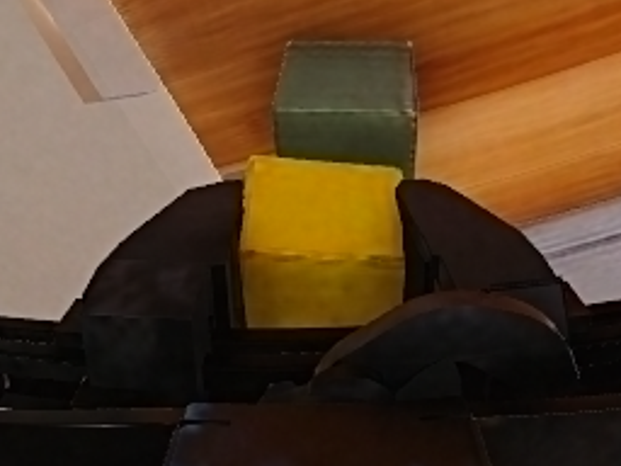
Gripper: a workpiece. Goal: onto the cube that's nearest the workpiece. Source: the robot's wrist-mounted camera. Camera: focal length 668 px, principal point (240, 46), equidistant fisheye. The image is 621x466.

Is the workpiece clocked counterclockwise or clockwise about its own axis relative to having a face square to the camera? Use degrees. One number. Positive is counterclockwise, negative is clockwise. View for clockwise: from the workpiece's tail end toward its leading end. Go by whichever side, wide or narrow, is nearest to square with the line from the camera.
-8.3

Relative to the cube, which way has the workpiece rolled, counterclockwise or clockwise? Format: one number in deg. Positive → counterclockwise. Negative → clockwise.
-8.5

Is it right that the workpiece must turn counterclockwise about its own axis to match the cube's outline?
yes

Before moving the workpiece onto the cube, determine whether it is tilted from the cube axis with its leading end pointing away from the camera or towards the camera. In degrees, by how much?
away, 9.5 deg

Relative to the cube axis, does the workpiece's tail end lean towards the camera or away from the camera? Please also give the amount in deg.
towards, 9.5 deg

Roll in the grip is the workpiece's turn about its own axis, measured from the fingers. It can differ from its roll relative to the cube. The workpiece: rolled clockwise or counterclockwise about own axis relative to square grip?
clockwise

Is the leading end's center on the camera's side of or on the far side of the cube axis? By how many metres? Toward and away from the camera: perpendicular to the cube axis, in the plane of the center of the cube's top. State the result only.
far side, 0.0010 m

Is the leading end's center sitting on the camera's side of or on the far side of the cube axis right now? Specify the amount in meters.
far side, 0.0010 m

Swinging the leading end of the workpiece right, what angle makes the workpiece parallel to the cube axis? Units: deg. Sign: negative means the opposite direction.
5.2

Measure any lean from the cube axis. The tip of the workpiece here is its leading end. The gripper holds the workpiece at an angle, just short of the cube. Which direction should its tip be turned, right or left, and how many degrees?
Right, 5.2 degrees
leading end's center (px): (316, 221)
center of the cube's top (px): (345, 166)
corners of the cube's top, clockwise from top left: (269, 110), (419, 111), (412, 216), (279, 213)
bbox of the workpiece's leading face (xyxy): [238, 151, 402, 280]
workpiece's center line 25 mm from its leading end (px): (318, 309)
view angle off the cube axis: 40.9 deg
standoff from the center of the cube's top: 0.0160 m
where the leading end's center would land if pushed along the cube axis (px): (323, 168)
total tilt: 10.8 deg
